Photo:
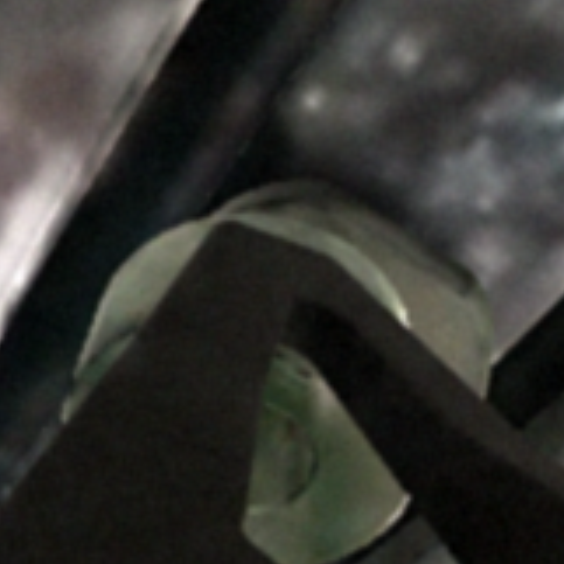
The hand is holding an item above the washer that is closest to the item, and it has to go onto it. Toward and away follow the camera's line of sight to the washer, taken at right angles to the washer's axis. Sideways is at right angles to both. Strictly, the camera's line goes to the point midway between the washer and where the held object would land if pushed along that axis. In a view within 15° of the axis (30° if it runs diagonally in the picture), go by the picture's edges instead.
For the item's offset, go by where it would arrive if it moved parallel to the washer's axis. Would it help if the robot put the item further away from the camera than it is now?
Yes
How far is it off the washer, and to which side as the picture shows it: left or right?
7.8 mm to the left
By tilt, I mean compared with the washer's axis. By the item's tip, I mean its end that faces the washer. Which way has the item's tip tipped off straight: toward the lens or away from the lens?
Away from the lens, by 6°.
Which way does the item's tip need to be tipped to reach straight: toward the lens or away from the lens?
Toward the lens, by 6°.
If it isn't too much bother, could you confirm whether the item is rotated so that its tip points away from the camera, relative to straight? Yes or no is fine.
Yes
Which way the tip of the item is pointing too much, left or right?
It points too much to the left.
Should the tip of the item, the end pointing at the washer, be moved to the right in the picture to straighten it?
Yes
